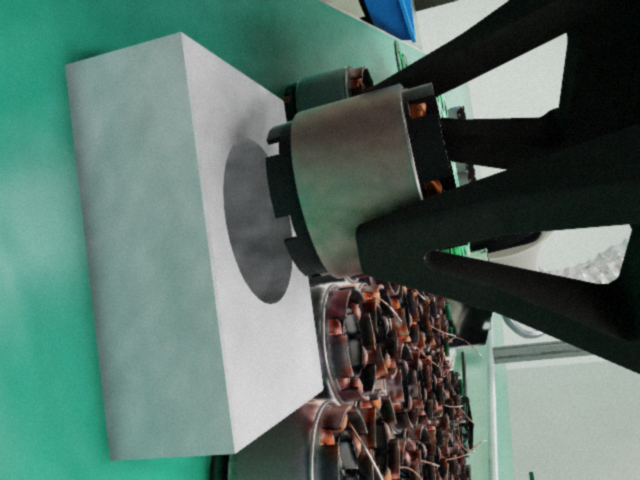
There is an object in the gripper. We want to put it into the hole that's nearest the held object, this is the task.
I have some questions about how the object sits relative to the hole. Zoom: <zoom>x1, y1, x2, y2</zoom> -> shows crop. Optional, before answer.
<zoom>110, 20, 460, 370</zoom>
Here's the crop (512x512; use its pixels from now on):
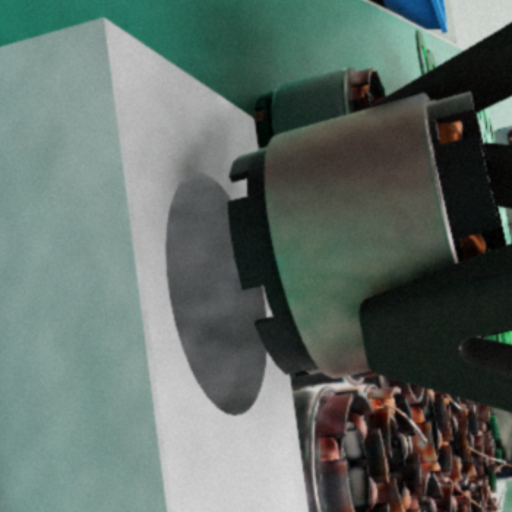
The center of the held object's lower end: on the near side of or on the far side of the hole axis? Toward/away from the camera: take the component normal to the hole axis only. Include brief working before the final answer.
Leading end at x=271, y=266, hole at x=222, y=293
Gap along the axis ≈ 12.4 mm
Pushed straight in, it lands at x=208, y=277
Its miss has a component of 10.6 px to the near side
Scale that way ≈ 2.03 px/mm
Offset = 10.6 / 2.03 = 5.2 mm
Answer: Near side
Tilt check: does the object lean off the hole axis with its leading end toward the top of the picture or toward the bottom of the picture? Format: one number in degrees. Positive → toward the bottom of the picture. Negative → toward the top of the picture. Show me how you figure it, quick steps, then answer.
Leading end at x=271, y=266
30 mm back along its center line: x=434, y=226
If it were straight, that would be at x=435, y=236
The difference has a component of 10.2 px toward the top of the picture
At about 5.84 px/mm, that's 10.2 / 5.84 = 1.7 mm
Its back end leans asin(1.7 / 30) = 3° that way, so its leading end points toward the bottom of the picture
Answer: +3
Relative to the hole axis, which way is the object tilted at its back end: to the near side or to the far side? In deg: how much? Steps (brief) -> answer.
If it were straight, the object would be seen about 71° from end-on
It's seen about 75° from end-on
Its back end leans 75 - 71 = 4° to the far side, so its leading end points to the near side
Answer: 4° to the far side
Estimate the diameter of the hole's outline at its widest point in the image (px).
245
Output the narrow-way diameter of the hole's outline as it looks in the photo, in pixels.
93
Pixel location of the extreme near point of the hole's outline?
x=170, y=304
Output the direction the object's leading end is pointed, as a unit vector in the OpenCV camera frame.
[-0.95, 0.21, 0.24]
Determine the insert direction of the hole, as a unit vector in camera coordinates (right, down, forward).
[-0.94, 0.15, 0.29]
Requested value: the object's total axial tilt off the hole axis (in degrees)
5
